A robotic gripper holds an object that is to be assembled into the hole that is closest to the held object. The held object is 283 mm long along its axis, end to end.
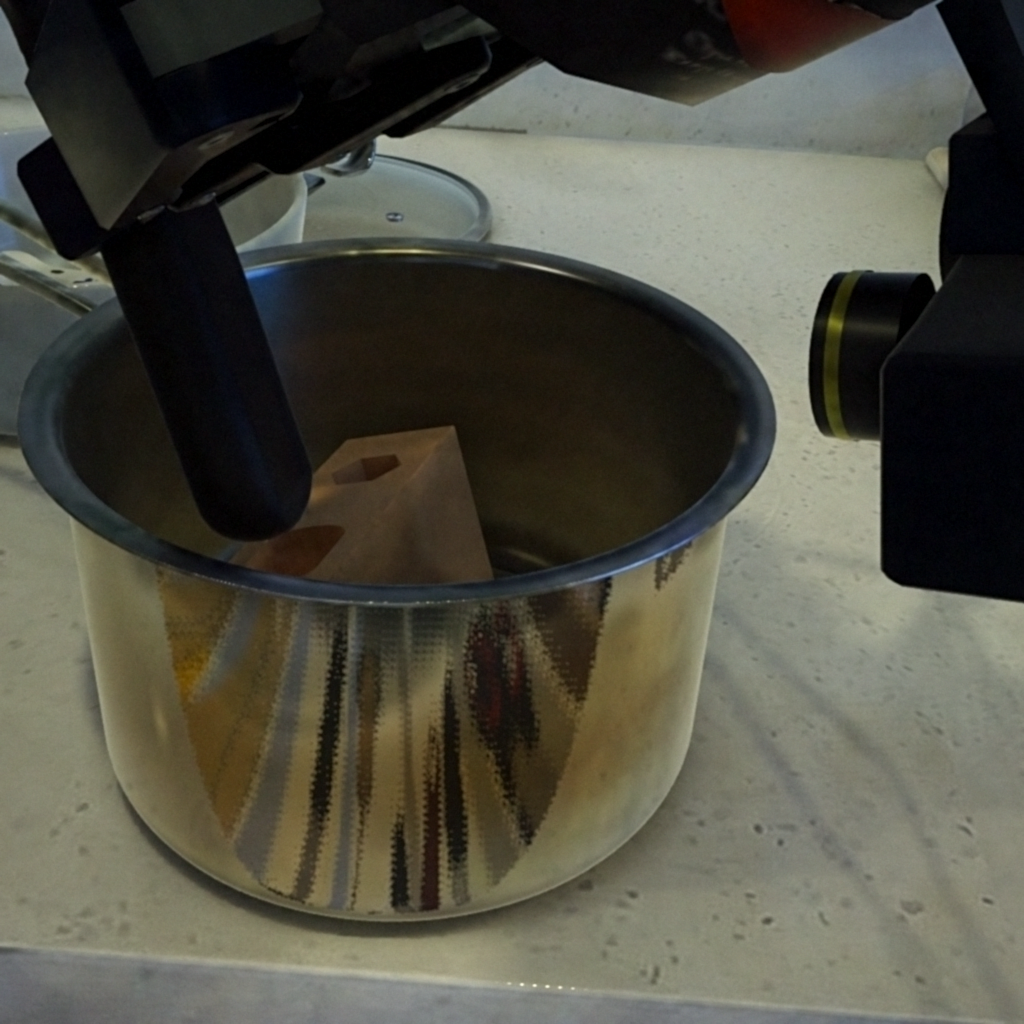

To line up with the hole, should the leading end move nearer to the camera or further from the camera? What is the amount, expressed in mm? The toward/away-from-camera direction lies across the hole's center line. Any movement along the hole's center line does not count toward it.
7 mm further

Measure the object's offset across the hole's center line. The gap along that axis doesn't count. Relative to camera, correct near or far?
Far

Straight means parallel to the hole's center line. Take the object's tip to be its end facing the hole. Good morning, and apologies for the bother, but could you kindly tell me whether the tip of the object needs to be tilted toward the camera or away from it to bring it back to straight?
Away

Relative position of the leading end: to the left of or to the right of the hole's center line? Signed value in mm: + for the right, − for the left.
-2

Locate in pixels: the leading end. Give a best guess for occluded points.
[274, 535]

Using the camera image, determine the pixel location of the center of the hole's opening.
[290, 554]

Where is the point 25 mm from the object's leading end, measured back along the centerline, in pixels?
[234, 433]

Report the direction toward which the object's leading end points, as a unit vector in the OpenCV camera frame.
[0.29, 0.90, 0.34]

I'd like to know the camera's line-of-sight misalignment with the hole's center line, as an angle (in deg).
69

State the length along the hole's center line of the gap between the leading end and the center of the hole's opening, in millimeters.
8

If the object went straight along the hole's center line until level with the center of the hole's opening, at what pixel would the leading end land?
[284, 566]
